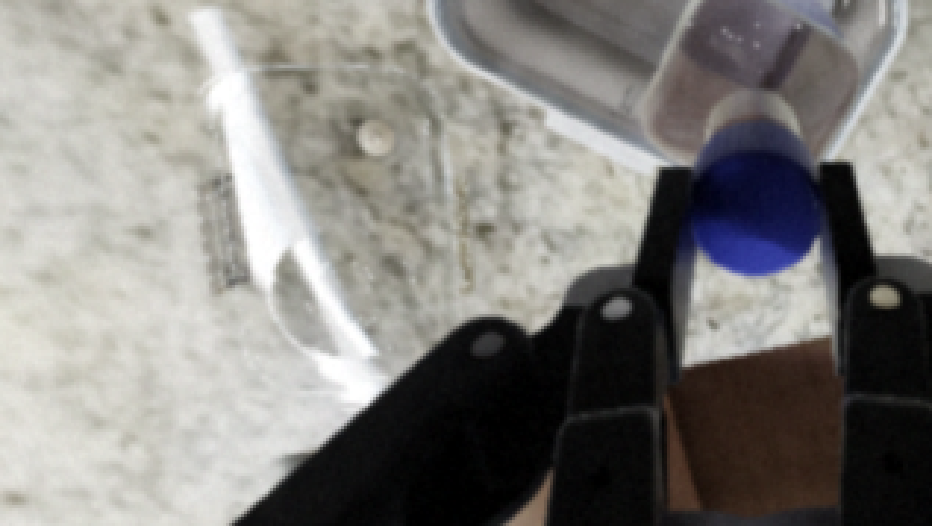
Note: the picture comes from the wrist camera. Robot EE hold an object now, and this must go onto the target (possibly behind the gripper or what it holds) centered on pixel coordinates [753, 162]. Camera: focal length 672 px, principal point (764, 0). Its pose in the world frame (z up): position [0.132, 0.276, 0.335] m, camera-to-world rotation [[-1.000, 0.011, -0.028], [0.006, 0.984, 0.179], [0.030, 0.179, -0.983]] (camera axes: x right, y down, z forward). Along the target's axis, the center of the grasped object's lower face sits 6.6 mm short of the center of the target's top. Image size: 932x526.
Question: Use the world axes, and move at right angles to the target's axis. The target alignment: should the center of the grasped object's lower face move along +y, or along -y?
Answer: -y
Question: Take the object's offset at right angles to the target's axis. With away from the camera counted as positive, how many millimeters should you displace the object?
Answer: -2.1 mm
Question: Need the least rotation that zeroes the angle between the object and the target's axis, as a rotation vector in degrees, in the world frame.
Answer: [0, -1, 0]
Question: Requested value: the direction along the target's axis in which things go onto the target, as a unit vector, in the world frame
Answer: [0.00, 0.00, -1.00]
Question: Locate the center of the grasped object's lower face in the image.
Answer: (755, 182)
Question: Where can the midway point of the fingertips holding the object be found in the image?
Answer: (755, 204)
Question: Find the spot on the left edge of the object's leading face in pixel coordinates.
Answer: (690, 184)
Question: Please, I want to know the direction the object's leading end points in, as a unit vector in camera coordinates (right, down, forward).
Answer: [-0.02, -0.18, 0.98]
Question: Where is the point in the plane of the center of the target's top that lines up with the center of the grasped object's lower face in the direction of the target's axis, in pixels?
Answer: (754, 170)
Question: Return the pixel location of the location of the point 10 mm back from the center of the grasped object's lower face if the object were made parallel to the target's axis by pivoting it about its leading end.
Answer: (756, 202)
